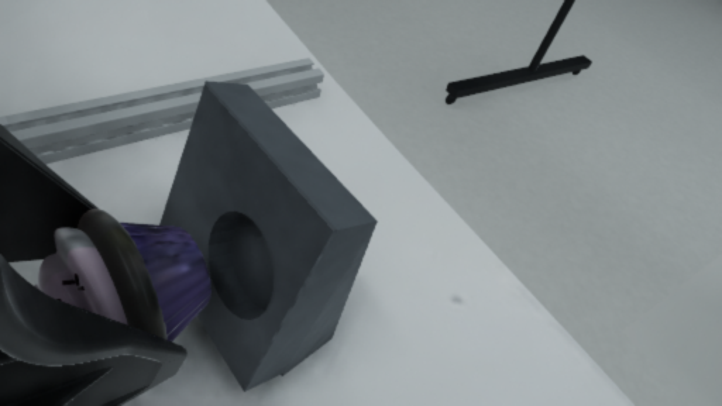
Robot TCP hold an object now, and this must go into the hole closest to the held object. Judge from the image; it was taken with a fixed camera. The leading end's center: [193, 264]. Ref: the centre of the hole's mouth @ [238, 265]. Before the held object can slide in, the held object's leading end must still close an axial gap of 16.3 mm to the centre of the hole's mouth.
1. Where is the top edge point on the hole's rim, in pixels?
[226, 212]
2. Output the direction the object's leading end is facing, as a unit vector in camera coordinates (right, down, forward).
[0.73, -0.29, 0.61]
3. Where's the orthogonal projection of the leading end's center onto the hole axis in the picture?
[199, 275]
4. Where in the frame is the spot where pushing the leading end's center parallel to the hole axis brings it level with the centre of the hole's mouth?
[232, 256]
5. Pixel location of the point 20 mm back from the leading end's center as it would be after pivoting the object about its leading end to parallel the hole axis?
[136, 277]
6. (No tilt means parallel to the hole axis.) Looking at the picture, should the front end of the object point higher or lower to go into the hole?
lower
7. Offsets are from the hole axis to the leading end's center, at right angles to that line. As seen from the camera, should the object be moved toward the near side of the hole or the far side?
near
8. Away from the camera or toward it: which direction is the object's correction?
Toward the camera.
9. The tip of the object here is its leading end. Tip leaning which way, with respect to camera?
Toward the camera.
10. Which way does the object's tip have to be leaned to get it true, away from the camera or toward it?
Away
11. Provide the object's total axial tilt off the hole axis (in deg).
14
